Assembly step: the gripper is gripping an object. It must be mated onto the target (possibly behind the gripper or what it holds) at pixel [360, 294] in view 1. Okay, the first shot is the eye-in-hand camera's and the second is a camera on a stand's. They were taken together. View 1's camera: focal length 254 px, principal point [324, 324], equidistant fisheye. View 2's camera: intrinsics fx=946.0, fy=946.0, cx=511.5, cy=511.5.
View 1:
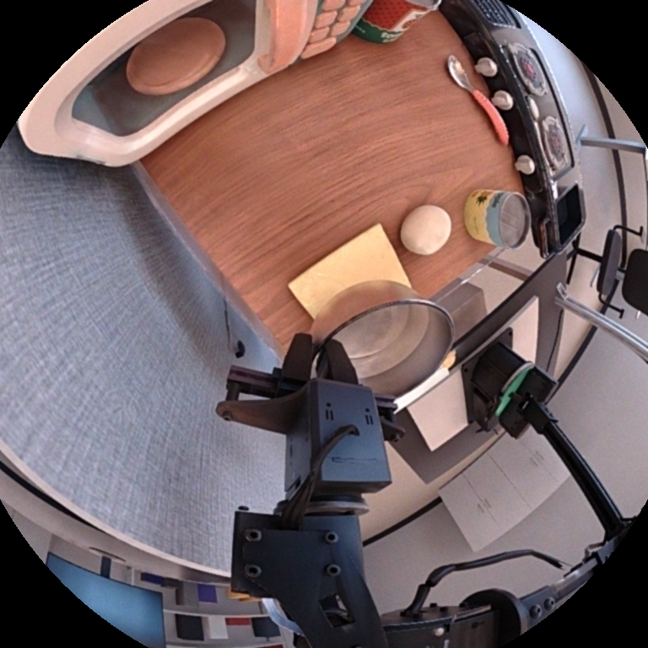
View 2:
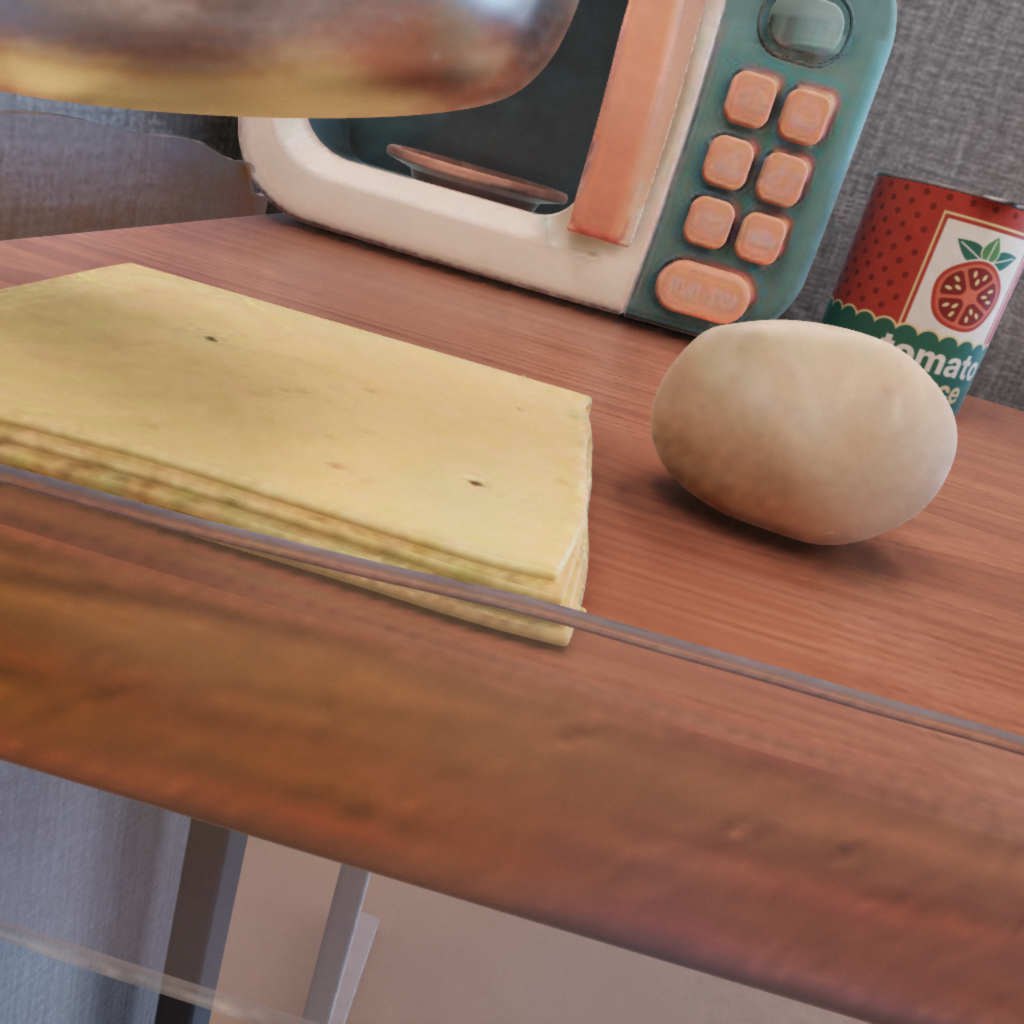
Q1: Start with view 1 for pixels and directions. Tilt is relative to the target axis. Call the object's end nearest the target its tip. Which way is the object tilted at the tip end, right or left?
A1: Right
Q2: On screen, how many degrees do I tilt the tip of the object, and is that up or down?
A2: 14°, down
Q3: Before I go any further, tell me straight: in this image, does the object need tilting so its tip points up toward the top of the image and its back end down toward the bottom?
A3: No
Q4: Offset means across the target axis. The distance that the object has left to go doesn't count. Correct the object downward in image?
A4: No
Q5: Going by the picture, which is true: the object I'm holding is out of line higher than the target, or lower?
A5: lower
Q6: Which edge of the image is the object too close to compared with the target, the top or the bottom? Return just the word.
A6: bottom
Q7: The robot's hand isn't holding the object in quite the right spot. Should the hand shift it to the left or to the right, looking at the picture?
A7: It should shift it to the right.
